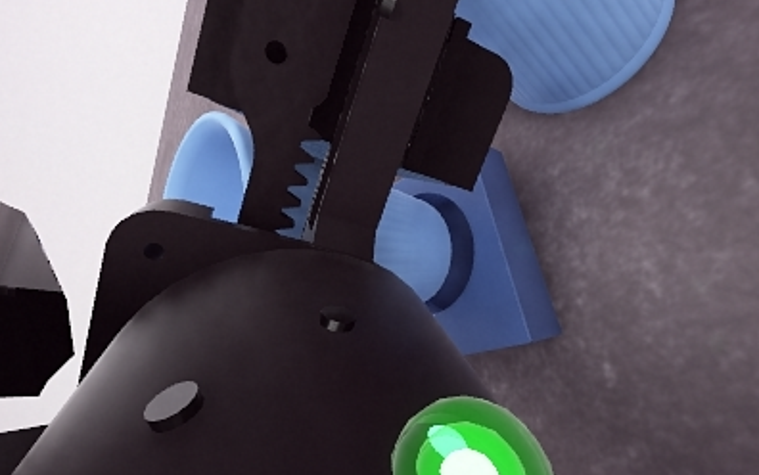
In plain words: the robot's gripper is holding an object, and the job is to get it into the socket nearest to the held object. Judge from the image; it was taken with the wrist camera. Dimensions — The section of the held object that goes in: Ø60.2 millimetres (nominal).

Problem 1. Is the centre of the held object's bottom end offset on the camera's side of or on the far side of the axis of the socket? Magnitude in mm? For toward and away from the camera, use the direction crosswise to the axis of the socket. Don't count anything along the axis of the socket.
5 mm to the far side
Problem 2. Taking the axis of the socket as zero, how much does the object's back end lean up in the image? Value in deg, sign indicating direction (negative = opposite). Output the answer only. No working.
-0.3
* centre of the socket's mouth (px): (421, 252)
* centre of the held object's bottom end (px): (409, 252)
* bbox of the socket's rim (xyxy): [379, 192, 474, 315]
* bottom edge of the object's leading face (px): (405, 304)
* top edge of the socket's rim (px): (426, 192)
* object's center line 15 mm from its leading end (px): (388, 250)
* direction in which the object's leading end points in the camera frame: [0.70, 0.08, 0.71]
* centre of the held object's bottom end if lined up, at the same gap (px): (416, 252)
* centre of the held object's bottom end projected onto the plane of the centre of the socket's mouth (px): (414, 252)
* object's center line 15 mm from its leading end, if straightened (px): (388, 250)
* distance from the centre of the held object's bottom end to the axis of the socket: 5 mm
